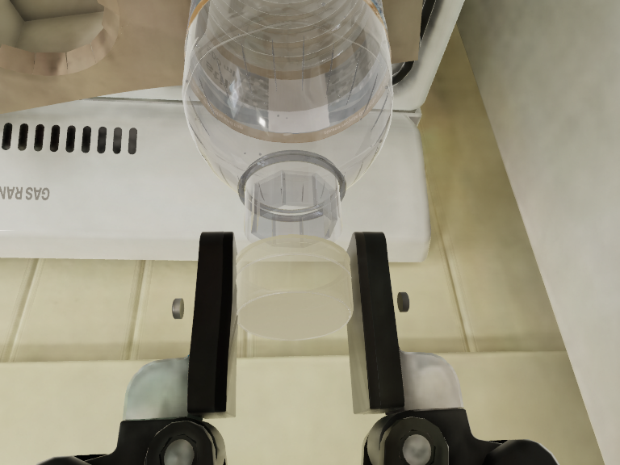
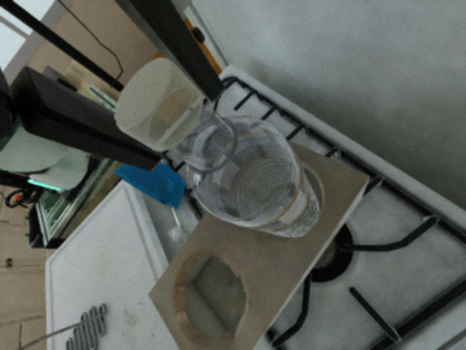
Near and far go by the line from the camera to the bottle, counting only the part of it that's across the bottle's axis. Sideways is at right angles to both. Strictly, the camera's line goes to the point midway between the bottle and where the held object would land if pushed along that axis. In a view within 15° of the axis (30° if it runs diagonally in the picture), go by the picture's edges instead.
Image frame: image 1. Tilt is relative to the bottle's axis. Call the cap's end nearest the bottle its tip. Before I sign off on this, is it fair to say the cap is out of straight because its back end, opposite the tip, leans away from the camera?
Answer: No
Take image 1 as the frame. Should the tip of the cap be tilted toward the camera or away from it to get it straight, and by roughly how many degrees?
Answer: Toward the camera, 2.6°
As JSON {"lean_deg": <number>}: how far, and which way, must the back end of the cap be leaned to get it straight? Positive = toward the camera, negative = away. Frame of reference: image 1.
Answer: {"lean_deg": -2.6}
